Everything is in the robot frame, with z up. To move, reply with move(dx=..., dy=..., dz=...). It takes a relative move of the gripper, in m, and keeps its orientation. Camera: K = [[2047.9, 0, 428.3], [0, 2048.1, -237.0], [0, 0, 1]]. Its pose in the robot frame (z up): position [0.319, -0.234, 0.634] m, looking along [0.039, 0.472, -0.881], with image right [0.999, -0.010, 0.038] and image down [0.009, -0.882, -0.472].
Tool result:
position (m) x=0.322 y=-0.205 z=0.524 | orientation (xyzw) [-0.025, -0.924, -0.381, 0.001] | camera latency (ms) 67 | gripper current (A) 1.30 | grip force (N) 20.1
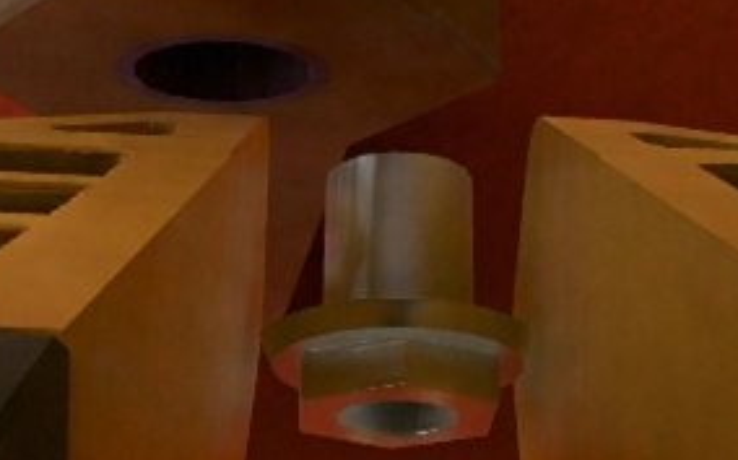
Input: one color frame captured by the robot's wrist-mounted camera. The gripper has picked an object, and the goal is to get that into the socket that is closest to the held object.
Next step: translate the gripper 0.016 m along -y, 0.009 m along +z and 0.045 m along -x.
move(dx=-0.045, dy=-0.016, dz=0.009)
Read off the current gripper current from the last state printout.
1.30 A
